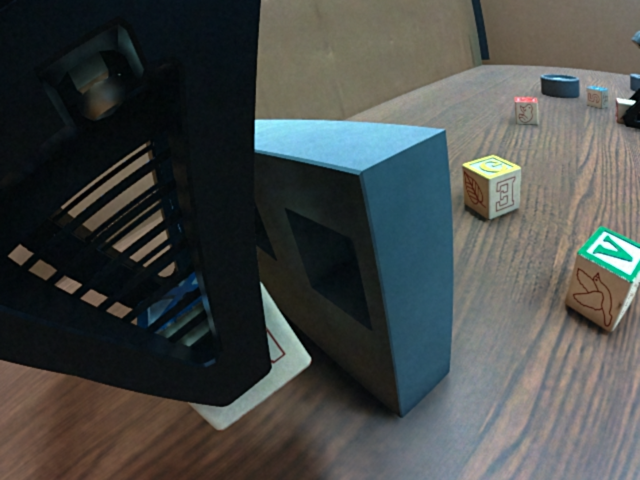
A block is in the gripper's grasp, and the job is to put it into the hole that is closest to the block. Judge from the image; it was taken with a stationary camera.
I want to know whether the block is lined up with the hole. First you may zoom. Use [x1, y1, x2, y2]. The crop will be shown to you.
[130, 140, 420, 430]
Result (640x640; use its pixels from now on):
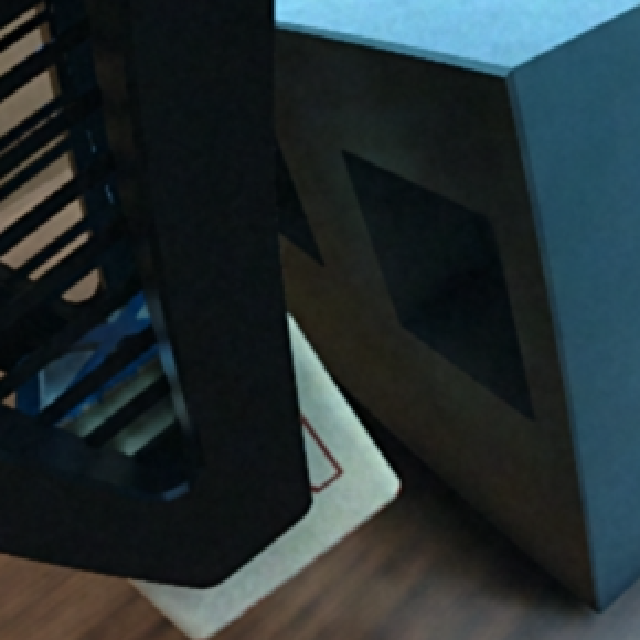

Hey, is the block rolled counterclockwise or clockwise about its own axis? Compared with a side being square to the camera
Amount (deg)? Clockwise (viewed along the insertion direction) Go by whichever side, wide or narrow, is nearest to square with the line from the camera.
clockwise, 25.2°

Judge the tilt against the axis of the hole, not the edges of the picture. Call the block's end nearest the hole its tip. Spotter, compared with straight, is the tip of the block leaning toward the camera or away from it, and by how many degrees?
Toward the camera, 2.9°

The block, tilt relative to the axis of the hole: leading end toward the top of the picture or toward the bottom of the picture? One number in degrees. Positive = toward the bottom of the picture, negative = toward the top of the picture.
-3.9

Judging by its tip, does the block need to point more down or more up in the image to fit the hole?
down

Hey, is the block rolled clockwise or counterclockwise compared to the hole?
counterclockwise

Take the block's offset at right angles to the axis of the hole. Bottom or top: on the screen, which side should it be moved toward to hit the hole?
bottom

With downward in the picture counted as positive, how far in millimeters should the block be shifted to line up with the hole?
+2.2 mm

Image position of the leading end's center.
(294, 352)

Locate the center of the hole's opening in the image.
(435, 283)

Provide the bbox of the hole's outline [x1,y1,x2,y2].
[339, 147, 536, 424]

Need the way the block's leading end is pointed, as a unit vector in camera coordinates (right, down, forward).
[0.76, -0.54, 0.35]

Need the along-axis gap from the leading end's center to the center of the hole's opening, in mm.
20.3 mm

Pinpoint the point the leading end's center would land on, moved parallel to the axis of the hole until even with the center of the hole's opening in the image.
(428, 267)
